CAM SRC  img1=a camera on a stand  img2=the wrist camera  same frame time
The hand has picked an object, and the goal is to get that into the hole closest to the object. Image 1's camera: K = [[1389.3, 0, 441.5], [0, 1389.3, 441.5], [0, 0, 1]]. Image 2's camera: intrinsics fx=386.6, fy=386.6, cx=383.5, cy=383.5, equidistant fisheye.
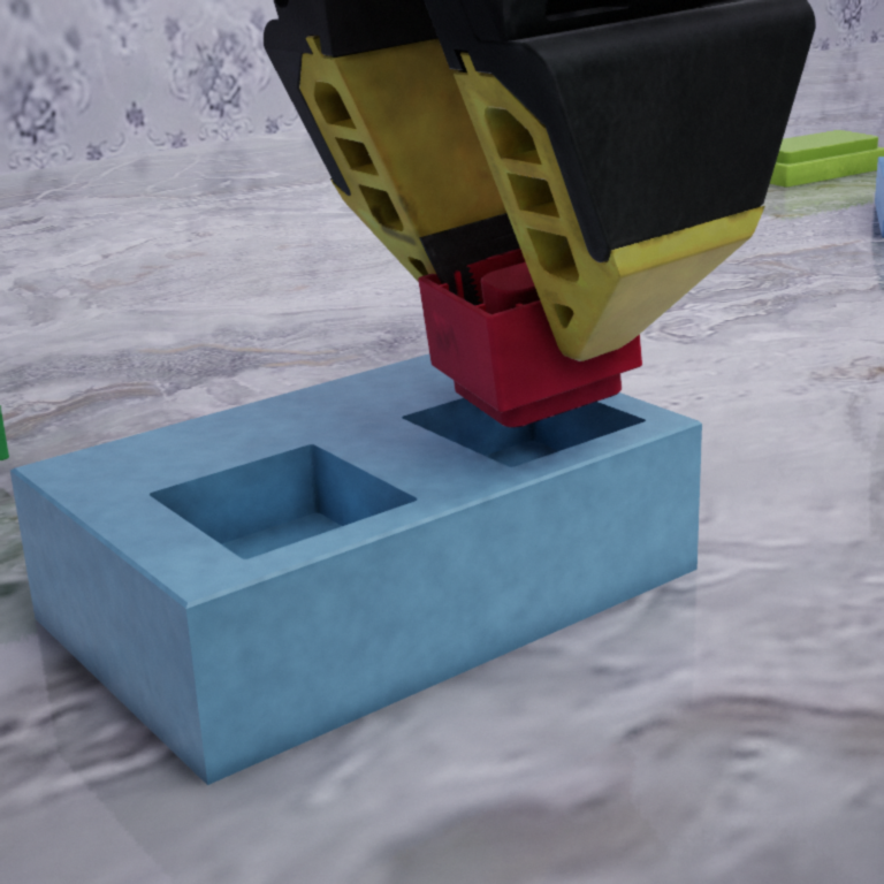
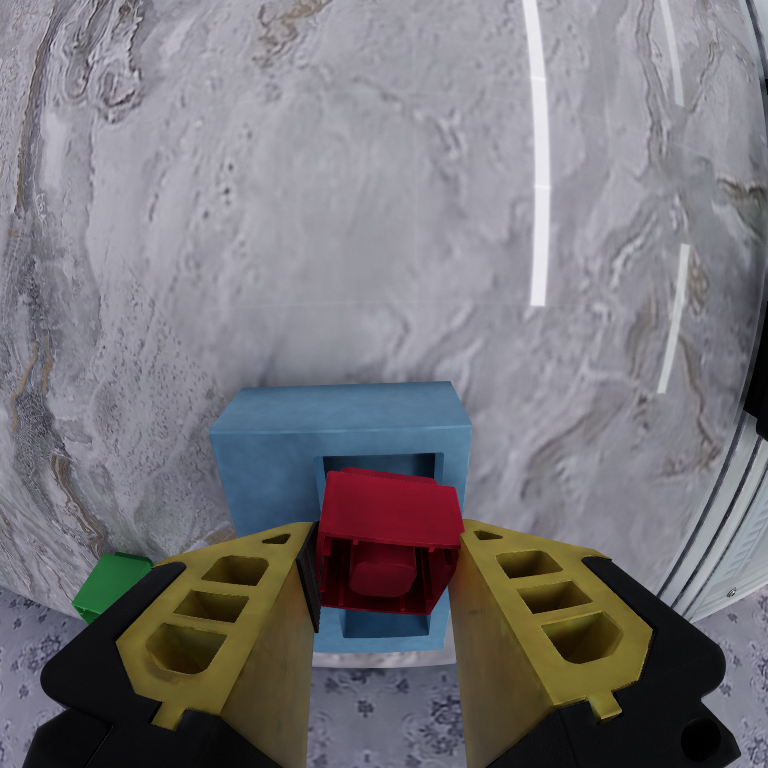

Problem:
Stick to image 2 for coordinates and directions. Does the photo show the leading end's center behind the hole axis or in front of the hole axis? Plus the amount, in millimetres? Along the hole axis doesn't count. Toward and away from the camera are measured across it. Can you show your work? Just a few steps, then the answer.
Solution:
Image 2: leading end at x=381, y=507, hole at x=380, y=505
Image 1: leading end at x=537, y=390, hole at x=522, y=418
Let g be the gap along the axis, d the offset away from image 2's camera, and s the offset to the right in image 2
s ≈ 0.3 mm
In image 2 it looks 0.4 mm out along the axis: 0.64 g + 0.77 d = 0.4
In image 1 it looks 5.6 mm out along the axis: 0.93 g - 0.23 d - 0.28 s = 5.6
Solving: g = 5.2 mm, d = -3.8 mm
So: in front, 3.8 mm

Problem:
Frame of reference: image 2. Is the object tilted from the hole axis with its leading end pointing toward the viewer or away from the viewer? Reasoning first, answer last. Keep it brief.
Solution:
Leading end at x=381, y=507
20 mm back along its center line: x=381, y=566
If it were straight, that would be at x=383, y=560
The difference has a component of 6.4 px away from the viewer
At about 2.75 px/mm, that's 6.4 / 2.75 = 2.3 mm
Its back end leans asin(2.3 / 20) = 7° that way, so its leading end points toward the viewer
So: toward

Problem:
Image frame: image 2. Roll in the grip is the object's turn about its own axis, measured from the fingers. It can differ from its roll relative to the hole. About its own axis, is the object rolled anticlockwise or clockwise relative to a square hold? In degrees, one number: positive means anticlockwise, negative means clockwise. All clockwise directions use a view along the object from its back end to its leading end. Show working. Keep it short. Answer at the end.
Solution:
Across its leading end, its midline runs from x=333, y=500 to x=428, y=512
Square in the fingers, that would run from x=333, y=506 to x=429, y=506
So it's rolled about 11° clockwise
So: -11

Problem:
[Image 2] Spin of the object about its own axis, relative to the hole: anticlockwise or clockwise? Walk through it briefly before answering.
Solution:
Across its leading end, its midline runs from x=333, y=500 to x=428, y=512
Matched to the hole, that would run from x=333, y=507 to x=429, y=505
So it's rolled about 12° clockwise
So: clockwise
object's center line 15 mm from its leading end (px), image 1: x=528, y=321
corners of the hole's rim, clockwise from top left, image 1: x=399, y=417, x=531, y=377, x=647, y=420, x=511, y=467
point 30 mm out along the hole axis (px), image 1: x=519, y=274
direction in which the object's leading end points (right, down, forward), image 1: [0.14, 0.89, 0.42]
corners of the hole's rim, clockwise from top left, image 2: x=312, y=456, x=444, y=452, x=437, y=545, x=326, y=548
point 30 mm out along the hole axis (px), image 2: x=382, y=585
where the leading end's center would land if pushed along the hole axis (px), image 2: x=381, y=495
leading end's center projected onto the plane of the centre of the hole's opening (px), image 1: x=537, y=414

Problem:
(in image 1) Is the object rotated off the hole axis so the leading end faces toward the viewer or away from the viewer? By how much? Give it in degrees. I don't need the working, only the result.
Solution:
away, 4°

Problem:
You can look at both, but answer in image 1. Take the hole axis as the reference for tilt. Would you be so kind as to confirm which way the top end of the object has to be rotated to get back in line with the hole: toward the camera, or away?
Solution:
Away

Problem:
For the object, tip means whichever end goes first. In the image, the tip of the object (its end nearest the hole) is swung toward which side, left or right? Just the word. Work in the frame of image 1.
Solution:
right

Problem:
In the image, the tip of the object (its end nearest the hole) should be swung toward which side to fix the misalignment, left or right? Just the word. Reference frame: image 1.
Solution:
left

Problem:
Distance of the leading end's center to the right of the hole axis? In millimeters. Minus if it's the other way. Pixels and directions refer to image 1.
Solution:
+3.1
